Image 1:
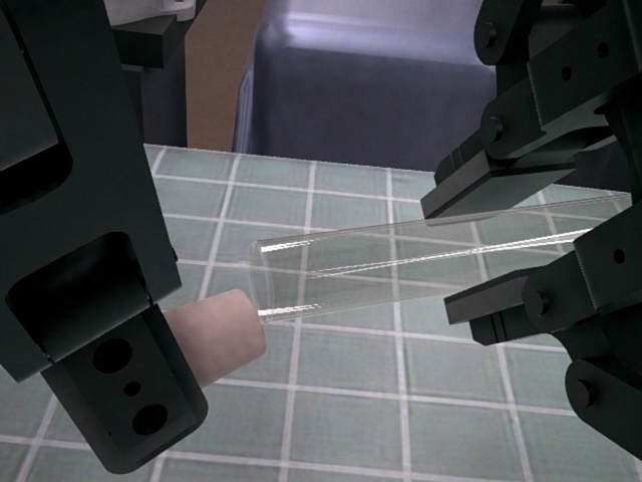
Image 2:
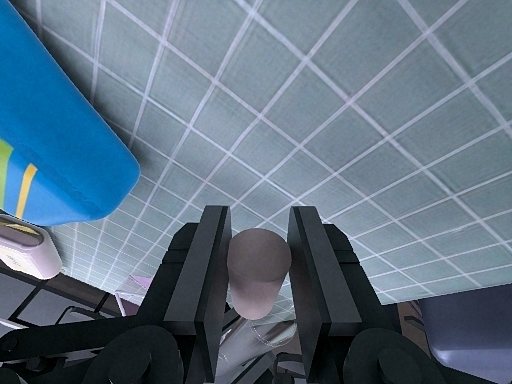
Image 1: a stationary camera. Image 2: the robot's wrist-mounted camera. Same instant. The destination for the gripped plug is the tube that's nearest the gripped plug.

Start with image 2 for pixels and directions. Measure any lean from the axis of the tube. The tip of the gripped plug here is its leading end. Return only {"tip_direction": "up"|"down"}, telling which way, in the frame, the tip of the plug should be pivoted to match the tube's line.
{"tip_direction": "up"}
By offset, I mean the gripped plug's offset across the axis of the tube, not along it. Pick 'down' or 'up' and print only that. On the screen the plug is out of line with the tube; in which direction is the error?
up
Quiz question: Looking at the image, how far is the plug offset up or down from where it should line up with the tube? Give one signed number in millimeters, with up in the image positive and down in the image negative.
+4.4 mm
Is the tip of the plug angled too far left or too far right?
Too far right
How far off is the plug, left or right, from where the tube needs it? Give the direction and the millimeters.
8.8 mm left
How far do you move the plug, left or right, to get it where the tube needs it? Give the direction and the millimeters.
8.8 mm right
